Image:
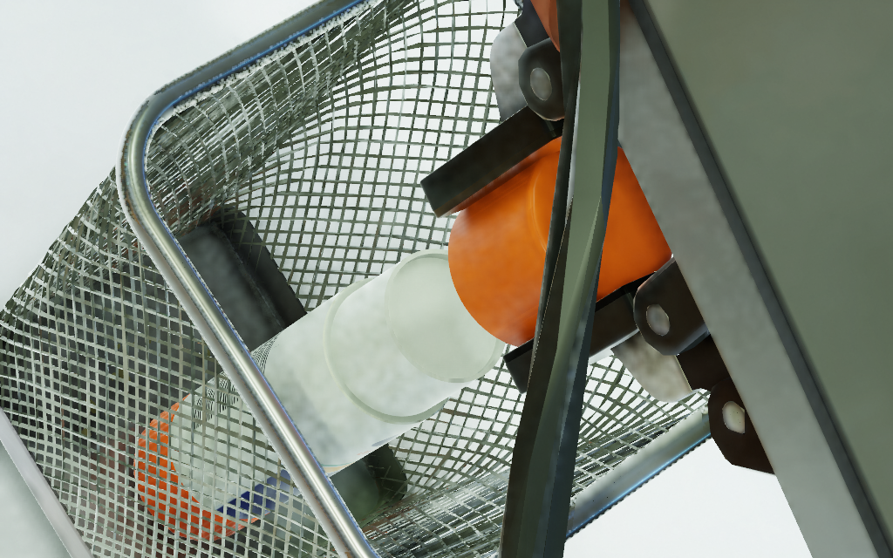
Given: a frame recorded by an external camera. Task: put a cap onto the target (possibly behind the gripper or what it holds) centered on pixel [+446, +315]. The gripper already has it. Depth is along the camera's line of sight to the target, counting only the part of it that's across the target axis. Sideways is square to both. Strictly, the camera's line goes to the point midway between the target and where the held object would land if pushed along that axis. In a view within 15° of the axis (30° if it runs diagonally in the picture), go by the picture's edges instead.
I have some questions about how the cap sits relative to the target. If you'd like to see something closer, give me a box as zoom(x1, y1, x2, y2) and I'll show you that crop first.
zoom(240, 10, 620, 390)
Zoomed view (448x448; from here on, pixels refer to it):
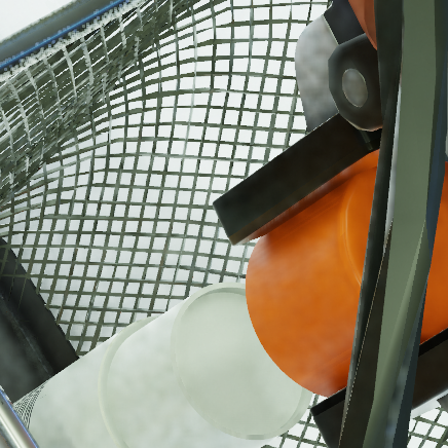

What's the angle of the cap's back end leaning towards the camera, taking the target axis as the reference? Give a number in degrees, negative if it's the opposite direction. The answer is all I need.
0

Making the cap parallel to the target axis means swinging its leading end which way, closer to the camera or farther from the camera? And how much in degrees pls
0°

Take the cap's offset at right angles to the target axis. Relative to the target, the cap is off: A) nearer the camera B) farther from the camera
A
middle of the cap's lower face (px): (331, 305)
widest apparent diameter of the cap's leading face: 200 px
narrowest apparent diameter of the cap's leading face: 159 px
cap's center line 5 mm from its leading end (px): (350, 293)
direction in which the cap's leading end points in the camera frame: [-0.49, 0.32, 0.81]
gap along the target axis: 31.5 mm
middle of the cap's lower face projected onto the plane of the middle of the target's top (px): (219, 376)
